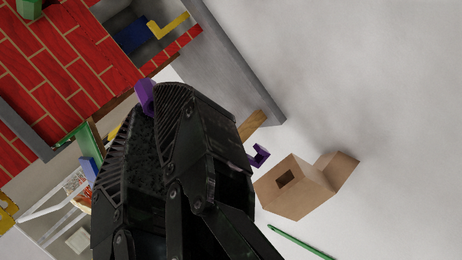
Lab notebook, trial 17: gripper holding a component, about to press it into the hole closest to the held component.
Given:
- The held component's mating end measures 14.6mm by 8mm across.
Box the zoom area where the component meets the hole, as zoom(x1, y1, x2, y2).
zoom(240, 120, 340, 220)
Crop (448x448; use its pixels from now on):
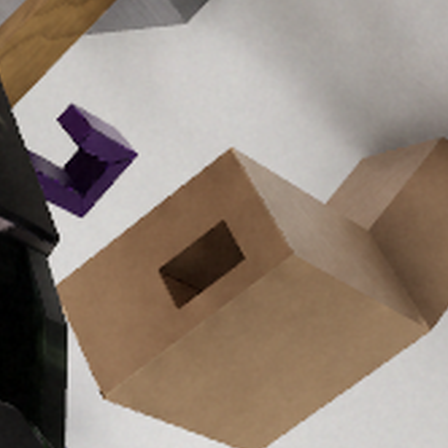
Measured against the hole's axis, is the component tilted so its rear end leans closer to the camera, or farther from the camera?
farther
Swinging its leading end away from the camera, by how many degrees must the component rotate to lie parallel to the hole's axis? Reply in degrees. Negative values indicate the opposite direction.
4
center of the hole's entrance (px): (200, 264)
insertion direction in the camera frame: [0.63, 0.36, 0.69]
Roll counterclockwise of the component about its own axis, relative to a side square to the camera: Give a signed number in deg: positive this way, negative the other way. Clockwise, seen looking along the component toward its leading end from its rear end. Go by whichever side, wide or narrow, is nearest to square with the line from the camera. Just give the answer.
-17
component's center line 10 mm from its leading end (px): (62, 153)
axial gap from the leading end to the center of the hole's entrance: 34.9 mm
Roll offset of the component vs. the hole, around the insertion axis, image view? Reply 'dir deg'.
ccw 11
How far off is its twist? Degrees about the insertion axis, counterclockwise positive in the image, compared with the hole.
+11
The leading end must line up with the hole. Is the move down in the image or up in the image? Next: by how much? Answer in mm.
5.8 mm down
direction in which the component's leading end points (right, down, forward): [0.67, 0.39, 0.63]
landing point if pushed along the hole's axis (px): (209, 233)
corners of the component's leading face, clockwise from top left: (116, 127), (139, 155), (82, 220), (61, 192)
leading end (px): (99, 173)
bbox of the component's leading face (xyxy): [61, 127, 139, 220]
